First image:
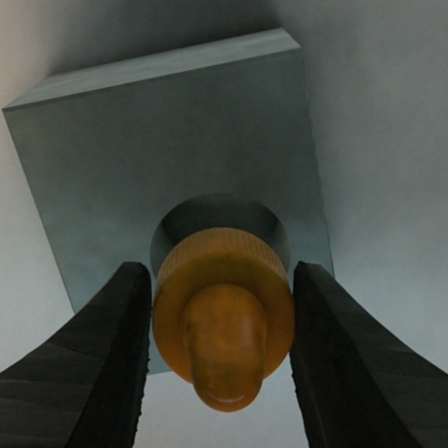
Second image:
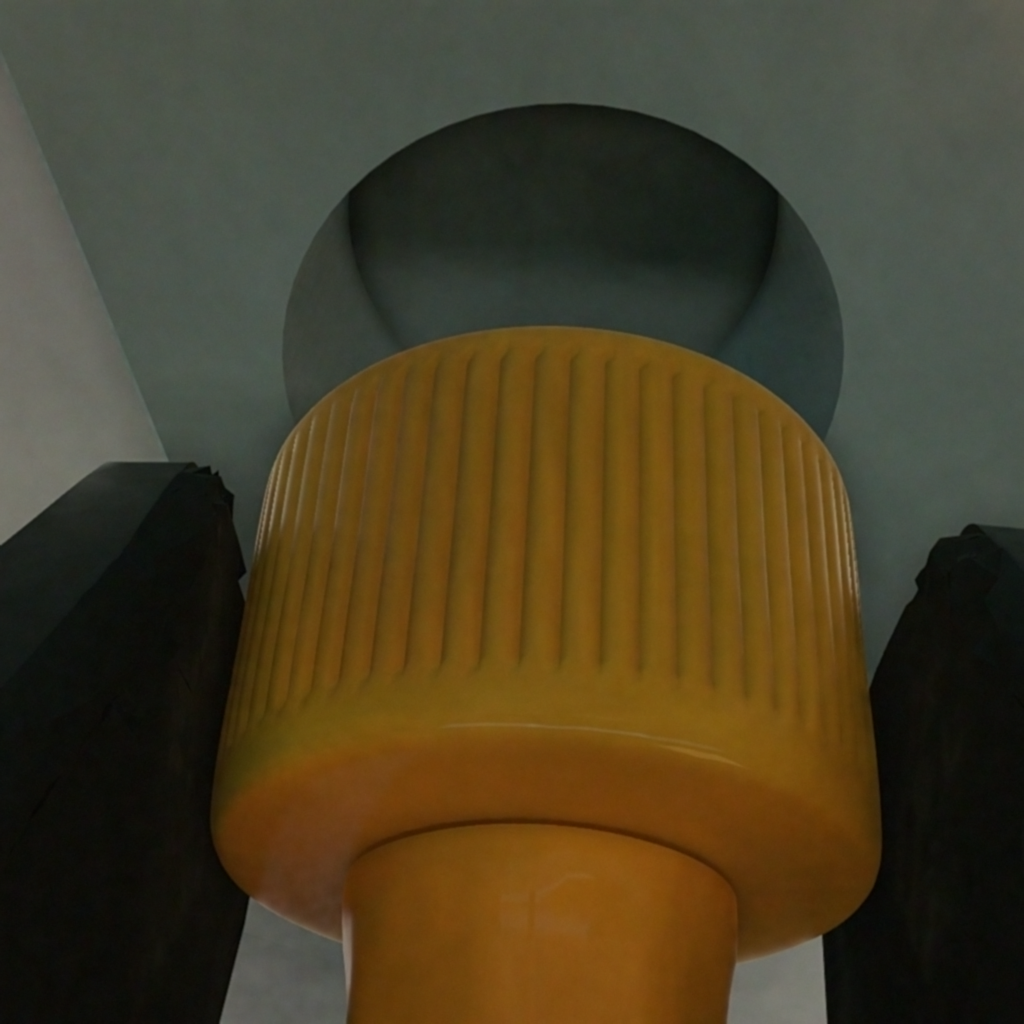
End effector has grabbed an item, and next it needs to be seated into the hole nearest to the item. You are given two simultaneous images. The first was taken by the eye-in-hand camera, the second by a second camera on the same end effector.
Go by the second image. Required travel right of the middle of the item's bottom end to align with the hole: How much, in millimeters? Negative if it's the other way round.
+0.2
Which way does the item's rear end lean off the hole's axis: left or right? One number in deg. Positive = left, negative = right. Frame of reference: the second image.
+1
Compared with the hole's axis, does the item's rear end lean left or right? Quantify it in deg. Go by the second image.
Left, 1°
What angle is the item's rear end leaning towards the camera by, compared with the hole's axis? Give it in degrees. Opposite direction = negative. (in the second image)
-15
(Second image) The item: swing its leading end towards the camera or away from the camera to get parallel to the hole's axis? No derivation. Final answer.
Away
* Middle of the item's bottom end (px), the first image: (222, 291)
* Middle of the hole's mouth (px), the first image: (220, 256)
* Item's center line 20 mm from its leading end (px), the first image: (224, 324)
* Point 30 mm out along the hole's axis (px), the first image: (221, 328)
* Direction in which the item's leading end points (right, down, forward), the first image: [-0.01, -0.10, 1.00]
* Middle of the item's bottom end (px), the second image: (554, 533)
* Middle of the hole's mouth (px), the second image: (559, 387)
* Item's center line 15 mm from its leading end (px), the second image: (543, 786)
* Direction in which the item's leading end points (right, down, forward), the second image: [0.06, -0.78, 0.62]
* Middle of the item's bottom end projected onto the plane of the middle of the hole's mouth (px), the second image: (556, 387)
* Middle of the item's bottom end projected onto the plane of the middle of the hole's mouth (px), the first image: (221, 256)
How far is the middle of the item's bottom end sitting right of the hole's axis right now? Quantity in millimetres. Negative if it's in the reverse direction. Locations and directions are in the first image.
+0.2
